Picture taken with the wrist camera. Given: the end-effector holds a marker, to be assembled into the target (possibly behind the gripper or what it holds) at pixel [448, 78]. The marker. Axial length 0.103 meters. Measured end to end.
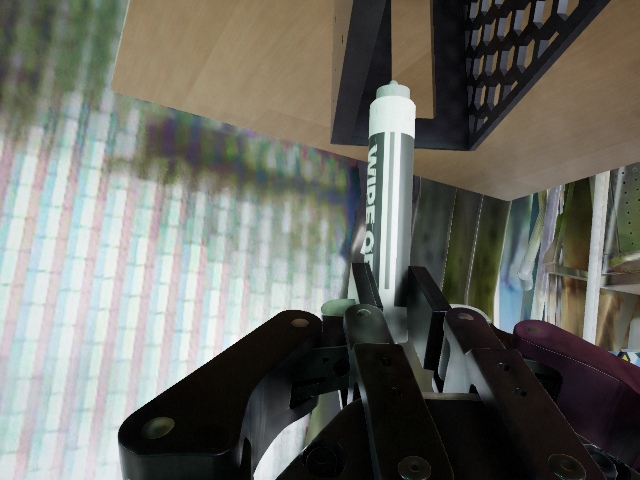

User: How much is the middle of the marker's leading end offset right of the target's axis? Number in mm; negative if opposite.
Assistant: -21.2
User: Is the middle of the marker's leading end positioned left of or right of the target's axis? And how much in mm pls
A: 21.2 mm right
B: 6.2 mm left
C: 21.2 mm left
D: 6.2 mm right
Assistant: C
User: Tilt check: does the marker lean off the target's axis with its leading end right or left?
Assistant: right
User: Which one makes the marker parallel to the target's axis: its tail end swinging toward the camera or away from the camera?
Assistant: toward
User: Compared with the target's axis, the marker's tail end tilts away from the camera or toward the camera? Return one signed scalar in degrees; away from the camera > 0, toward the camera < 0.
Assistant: 9
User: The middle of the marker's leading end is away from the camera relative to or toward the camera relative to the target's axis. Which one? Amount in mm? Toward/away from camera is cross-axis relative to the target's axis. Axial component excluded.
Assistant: toward, 6.4 mm
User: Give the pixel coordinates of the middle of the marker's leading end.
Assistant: (393, 80)
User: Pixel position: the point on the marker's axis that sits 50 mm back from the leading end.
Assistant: (388, 205)
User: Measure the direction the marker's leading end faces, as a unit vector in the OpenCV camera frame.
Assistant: [0.05, -1.00, 0.08]
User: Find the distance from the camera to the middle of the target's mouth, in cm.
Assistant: 19.6 cm
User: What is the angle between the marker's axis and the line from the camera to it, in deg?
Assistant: 66 deg
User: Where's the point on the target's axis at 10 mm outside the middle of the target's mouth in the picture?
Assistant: (448, 101)
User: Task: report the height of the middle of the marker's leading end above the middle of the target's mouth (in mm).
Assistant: 2.3 mm
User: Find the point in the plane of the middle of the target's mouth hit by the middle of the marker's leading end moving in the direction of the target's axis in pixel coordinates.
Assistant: (393, 75)
